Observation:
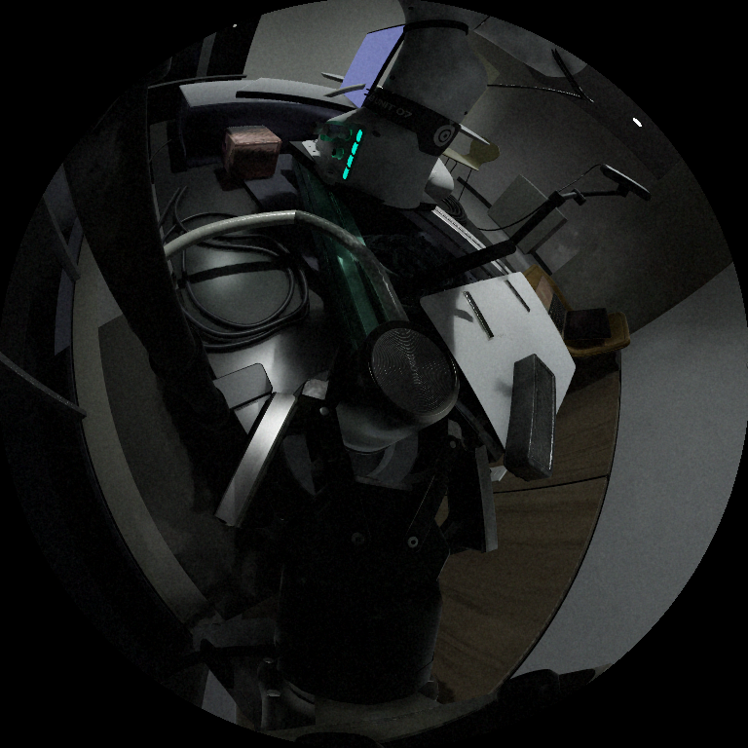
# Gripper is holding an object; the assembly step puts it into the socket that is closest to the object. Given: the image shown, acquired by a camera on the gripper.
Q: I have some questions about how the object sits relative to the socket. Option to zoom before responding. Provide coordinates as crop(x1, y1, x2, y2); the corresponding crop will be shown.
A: crop(260, 330, 460, 530)
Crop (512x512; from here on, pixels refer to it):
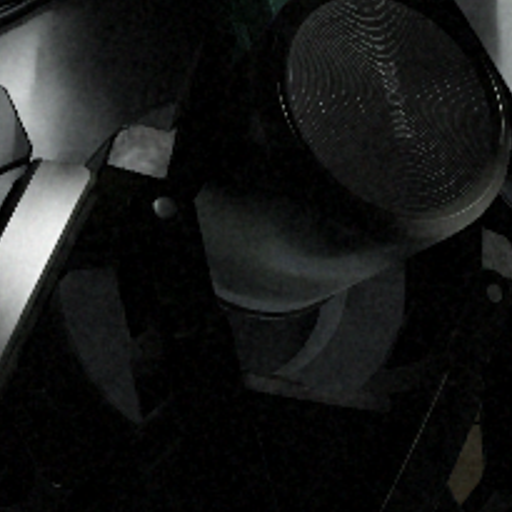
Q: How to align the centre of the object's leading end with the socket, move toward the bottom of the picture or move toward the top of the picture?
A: down
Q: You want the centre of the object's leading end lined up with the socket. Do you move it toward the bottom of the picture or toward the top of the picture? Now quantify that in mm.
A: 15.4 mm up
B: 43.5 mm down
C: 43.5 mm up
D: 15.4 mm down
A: D
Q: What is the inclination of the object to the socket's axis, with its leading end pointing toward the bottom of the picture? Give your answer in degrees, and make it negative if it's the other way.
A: 2
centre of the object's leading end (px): (265, 204)
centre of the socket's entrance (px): (245, 268)
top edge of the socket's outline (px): (247, 159)
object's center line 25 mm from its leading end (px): (302, 174)
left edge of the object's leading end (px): (152, 189)
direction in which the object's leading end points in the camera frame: [-0.40, 0.41, 0.82]
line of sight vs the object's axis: 28 degrees
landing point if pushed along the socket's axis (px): (248, 217)
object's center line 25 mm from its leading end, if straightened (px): (302, 177)
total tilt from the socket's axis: 2 degrees
